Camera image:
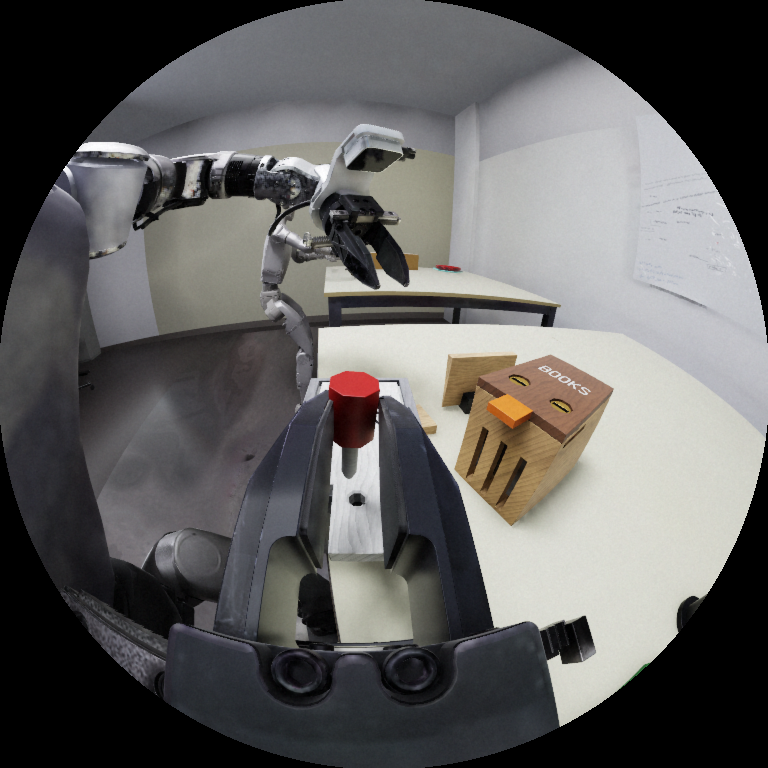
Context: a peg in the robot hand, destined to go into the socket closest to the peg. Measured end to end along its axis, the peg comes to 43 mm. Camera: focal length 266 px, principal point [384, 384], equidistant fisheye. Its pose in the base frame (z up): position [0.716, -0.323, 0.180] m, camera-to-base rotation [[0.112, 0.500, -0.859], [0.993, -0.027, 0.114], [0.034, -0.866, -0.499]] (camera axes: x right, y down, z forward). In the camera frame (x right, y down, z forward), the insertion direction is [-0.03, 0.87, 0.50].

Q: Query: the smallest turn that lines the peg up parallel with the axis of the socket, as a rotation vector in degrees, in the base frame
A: [5, 0, 0]
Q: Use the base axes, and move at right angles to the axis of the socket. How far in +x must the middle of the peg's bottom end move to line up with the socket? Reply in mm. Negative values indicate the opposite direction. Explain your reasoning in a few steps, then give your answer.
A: Move right ≈ 2.7 mm, along [-0.03, 1.00, 0.00]
Move away from the camera ≈ 0.1 mm, along [-1.00, -0.03, 0.00]
x: 2.7 × -0.03 + 0.1 × -1.0 = -0.2 mm
Answer: -0.2
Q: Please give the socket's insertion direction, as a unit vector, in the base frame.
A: [0.00, 0.00, -1.00]
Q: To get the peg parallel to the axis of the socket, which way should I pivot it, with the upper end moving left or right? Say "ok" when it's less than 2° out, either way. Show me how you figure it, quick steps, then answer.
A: Bottom at [348, 476]
30 mm back along its center line: [352, 417]
If it were straight, that would be at [344, 416]
The difference has a component of 7.9 px right
At about 3.06 px/mm, that's 7.9 / 3.06 = 2.6 mm
Its upper end leans asin(2.6 / 30) = 5° that way, so its bottom points left
Answer: left
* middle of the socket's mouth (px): [356, 498]
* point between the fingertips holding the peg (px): [352, 406]
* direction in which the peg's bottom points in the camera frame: [-0.12, 0.86, 0.49]
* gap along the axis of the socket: 15.7 mm
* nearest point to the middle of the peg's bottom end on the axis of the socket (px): [355, 475]
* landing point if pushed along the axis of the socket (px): [350, 498]
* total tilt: 5°
